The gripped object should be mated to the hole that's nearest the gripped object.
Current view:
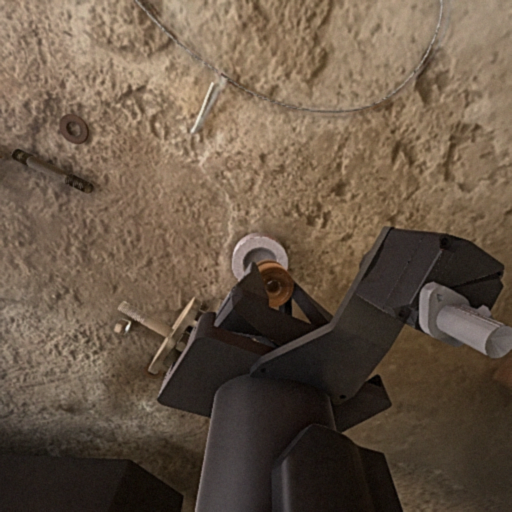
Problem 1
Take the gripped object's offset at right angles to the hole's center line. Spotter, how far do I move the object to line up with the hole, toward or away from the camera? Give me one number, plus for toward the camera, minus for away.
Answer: +3.9 mm
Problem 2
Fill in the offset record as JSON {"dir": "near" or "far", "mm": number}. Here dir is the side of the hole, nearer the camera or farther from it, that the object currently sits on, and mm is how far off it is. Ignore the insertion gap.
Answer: {"dir": "far", "mm": 3.9}
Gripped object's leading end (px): [266, 277]
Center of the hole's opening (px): [260, 264]
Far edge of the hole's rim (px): [263, 280]
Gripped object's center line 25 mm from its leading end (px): [272, 287]
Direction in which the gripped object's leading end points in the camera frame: [-0.14, -0.23, 0.96]
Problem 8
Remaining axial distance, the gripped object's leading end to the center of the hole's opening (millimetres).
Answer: Can't tell exactly at this size: roughly 16 to 39 mm. A closer look would settle it.
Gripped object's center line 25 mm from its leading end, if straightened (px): [269, 289]
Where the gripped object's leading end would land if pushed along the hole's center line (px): [264, 267]
